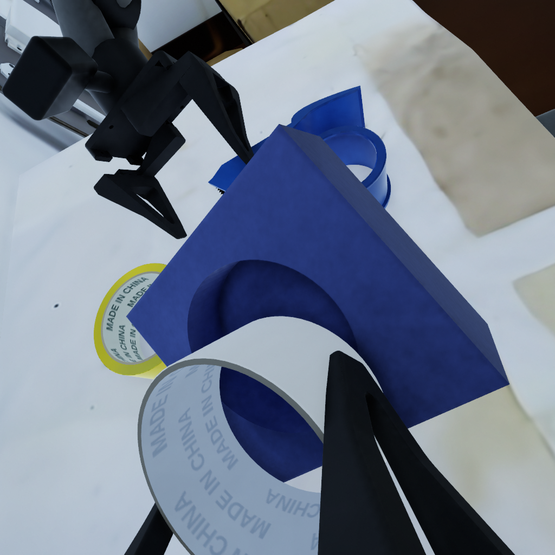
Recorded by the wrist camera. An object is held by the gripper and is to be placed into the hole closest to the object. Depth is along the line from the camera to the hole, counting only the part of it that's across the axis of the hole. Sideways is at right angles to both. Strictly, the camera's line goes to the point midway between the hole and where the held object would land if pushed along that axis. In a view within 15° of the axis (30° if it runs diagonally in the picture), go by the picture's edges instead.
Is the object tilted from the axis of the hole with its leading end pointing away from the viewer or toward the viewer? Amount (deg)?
4° away
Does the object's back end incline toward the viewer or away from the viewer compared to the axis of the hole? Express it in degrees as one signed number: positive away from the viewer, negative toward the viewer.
-4
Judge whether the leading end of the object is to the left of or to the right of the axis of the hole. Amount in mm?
23.8 mm right
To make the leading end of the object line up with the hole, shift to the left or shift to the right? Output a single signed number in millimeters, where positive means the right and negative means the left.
-23.8
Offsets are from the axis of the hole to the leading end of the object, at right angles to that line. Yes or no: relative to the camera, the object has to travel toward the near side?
Yes
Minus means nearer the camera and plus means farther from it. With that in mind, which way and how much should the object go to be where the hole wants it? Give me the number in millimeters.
-9.9 mm
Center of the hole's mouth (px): (264, 351)
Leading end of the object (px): (292, 408)
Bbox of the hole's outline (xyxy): [187, 259, 359, 432]
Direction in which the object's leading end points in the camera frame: [0.46, -0.16, 0.87]
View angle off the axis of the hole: 39°
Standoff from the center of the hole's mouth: 5.7 mm
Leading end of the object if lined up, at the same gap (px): (258, 357)
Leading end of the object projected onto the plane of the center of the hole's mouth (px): (296, 400)
